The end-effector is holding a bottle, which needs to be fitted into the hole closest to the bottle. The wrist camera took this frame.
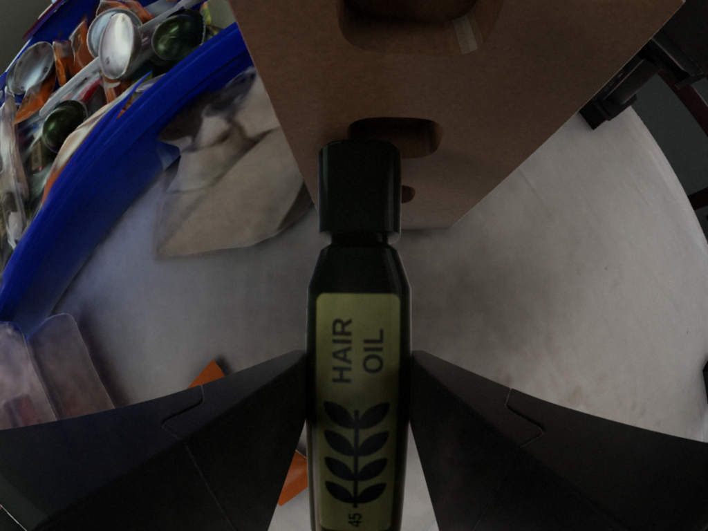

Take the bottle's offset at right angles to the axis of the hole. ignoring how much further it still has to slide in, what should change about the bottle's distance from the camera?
make it closer

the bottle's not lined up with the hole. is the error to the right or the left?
to the left
